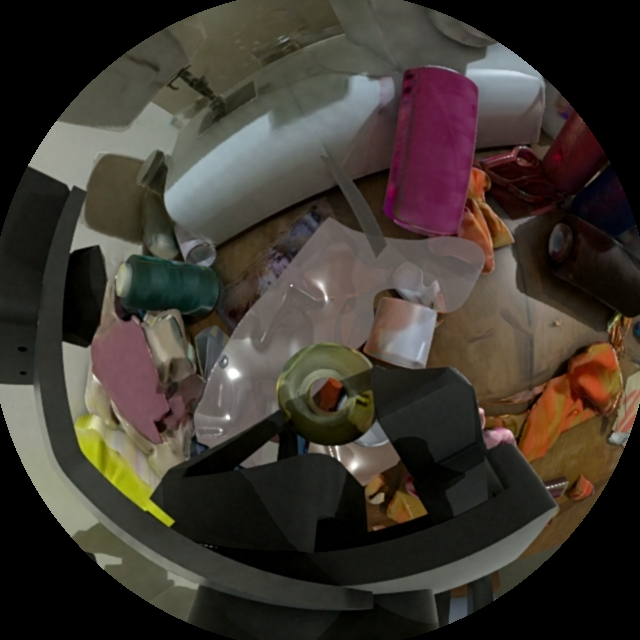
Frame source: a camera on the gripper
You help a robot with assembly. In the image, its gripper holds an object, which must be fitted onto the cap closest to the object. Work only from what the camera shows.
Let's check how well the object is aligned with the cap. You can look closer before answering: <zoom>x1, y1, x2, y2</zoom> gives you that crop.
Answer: <zoom>230, 300, 450, 520</zoom>
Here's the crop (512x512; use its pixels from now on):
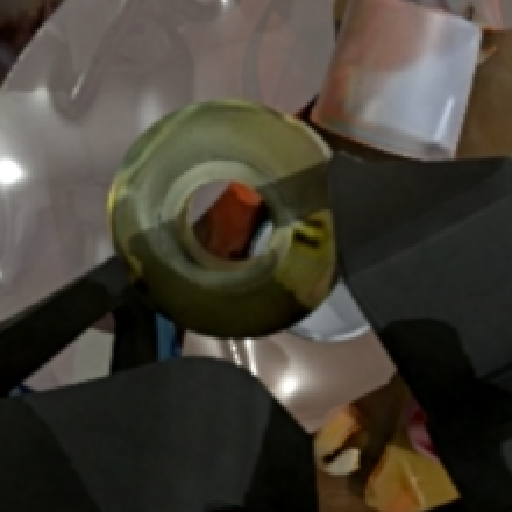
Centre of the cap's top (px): (321, 275)
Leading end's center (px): (233, 218)
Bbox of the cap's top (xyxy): [245, 202, 399, 341]
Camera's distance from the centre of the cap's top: 15.2 cm
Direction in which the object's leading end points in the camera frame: [0.27, 0.10, 0.96]
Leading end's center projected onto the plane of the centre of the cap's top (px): (257, 198)
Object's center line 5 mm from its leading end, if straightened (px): (225, 224)
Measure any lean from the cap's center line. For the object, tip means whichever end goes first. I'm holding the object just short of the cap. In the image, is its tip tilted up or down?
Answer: Down
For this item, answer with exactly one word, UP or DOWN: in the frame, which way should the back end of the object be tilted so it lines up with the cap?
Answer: DOWN
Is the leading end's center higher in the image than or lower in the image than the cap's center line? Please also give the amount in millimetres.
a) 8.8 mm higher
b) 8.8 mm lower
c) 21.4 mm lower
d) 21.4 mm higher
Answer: d
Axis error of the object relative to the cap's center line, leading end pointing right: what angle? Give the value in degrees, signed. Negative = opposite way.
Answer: -7
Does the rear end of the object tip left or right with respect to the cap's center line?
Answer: Right
